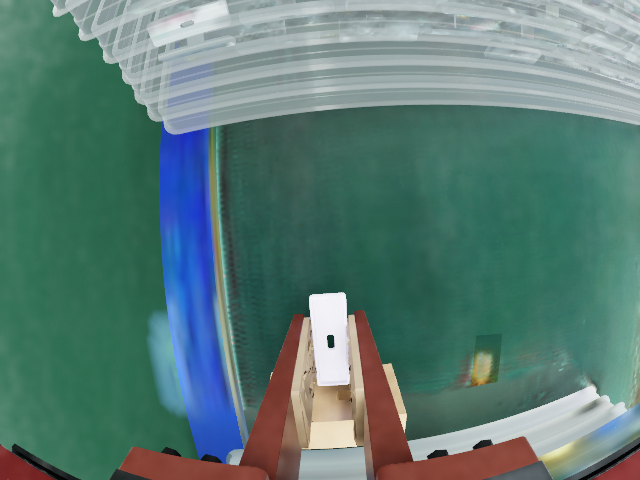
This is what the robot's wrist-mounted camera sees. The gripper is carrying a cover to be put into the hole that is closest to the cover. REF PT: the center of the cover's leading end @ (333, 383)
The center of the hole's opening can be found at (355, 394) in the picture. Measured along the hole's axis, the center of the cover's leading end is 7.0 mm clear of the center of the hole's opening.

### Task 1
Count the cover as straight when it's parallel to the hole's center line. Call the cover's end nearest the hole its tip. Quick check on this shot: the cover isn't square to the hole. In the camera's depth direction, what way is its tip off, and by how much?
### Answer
Toward the camera, 4.6°
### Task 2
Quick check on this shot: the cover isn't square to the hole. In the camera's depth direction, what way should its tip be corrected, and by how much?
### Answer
Away from the camera, 4.6°
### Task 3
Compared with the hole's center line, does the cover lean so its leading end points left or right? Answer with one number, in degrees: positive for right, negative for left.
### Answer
-0.6
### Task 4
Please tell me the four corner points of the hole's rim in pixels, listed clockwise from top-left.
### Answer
(336, 391), (372, 387), (374, 397), (336, 400)
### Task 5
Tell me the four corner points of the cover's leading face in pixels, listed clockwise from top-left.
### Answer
(317, 381), (349, 379), (350, 384), (317, 386)
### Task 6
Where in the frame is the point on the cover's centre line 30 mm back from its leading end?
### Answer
(328, 311)
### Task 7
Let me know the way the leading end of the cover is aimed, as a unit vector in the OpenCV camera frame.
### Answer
[0.08, 0.98, 0.19]
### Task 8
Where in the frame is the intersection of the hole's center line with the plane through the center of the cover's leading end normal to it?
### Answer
(354, 381)
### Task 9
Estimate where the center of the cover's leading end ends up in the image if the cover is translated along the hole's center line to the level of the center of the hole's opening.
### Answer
(335, 396)
